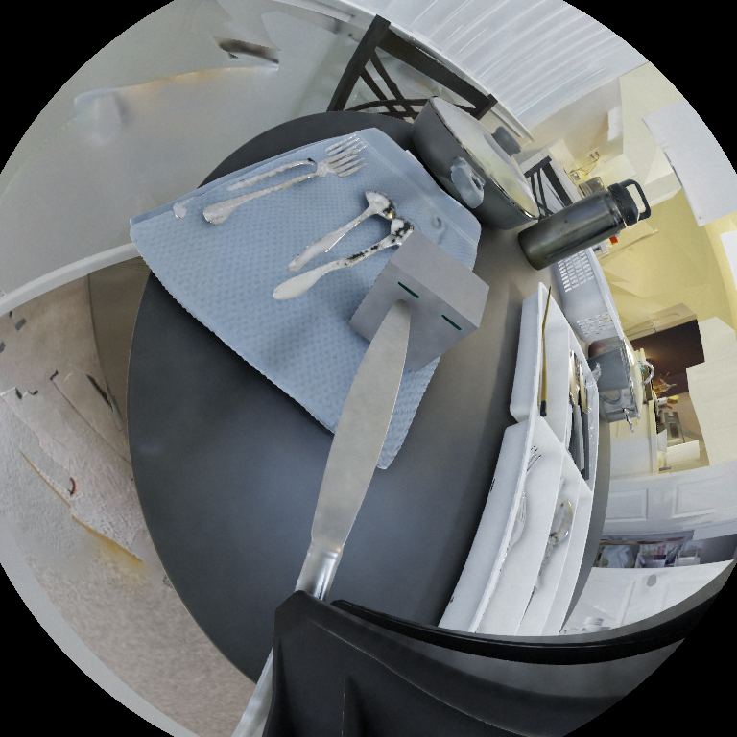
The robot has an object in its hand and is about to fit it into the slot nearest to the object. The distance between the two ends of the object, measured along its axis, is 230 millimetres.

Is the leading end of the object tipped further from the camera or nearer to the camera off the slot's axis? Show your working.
If it were straight, the object would be seen about 44° from end-on
It's seen about 36° from end-on
Its tail end leans 44 - 36 = 8° nearer to the camera, so its leading end points further from the camera
Answer: Further

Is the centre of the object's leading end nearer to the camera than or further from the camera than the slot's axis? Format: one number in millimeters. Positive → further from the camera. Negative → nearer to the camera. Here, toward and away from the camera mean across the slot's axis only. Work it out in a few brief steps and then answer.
Leading end at [404, 300], slot at [408, 290]
Gap along the axis ≈ 2.6 mm
Pushed straight in, it lands at [405, 297]
Its miss has a component of 7.7 px further from the camera
Scale that way ≈ 1.45 px/mm
Offset = 7.7 / 1.45 = 5.3 mm
Answer: 5.3

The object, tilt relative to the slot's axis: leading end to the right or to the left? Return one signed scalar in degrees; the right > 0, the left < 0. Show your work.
Leading end at [404, 300]
50 mm back along its center line: [380, 375]
If it were straight, that would be at [358, 376]
The difference has a component of 18.5 px to the right
At about 2.56 px/mm, that's 18.5 / 2.56 = 7.2 mm
Its tail end leans asin(7.2 / 50) = 8° that way, so its leading end points to the left
Answer: -8
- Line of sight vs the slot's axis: 42°
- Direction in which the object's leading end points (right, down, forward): [0.26, -0.73, 0.63]
